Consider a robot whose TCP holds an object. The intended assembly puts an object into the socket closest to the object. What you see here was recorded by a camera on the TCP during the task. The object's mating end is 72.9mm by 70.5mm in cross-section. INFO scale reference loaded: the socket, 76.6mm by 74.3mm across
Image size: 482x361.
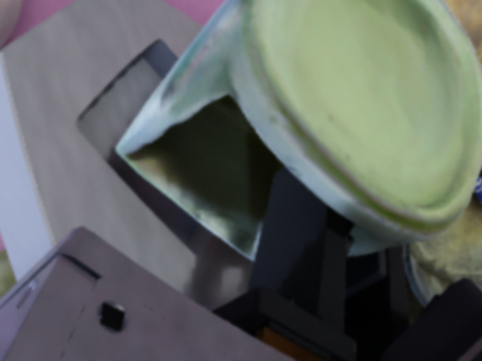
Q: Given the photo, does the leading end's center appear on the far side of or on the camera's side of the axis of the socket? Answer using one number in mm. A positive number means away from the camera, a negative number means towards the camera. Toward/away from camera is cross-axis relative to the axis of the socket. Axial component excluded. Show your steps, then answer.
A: Leading end at (227, 143), socket at (176, 139)
Gap along the axis ≈ 30.5 mm
Pushed straight in, it lands at (177, 167)
Its miss has a component of 12.3 px towards the camera
Scale that way ≈ 1.62 px/mm
Offset = 12.3 / 1.62 = 7.6 mm
So: -7.6

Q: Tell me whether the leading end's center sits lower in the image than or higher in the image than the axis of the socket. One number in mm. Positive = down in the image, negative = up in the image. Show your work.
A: Leading end at (227, 143), socket at (176, 139)
Gap along the axis ≈ 30.5 mm
Pushed straight in, it lands at (177, 167)
Its miss has a component of 25.4 px down in the image
Scale that way ≈ 2.33 px/mm
Offset = 25.4 / 2.33 = 10.9 mm
So: +10.9

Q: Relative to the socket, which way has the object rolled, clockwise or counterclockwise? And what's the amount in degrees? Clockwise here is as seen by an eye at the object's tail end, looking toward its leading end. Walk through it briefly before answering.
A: Across its leading end, its midline runs from (160, 83) to (290, 196)
Matched to the socket, that would run from (165, 78) to (286, 202)
So it's rolled about 5° counterclockwise
So: Counterclockwise, 5°

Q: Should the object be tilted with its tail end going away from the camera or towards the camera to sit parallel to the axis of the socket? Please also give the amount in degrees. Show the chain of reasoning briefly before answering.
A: If it were straight, the object would be seen about 51° from end-on
It's seen about 34° from end-on
Its tail end leans 51 - 34 = 17° towards the camera, so its leading end points away from the camera
So: Away, 17°
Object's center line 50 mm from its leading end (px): (307, 103)
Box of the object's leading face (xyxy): [107, 28, 320, 265]
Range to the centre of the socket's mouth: 22.5 cm
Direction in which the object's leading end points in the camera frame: [-0.58, 0.37, 0.72]
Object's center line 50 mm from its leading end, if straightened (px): (331, 90)
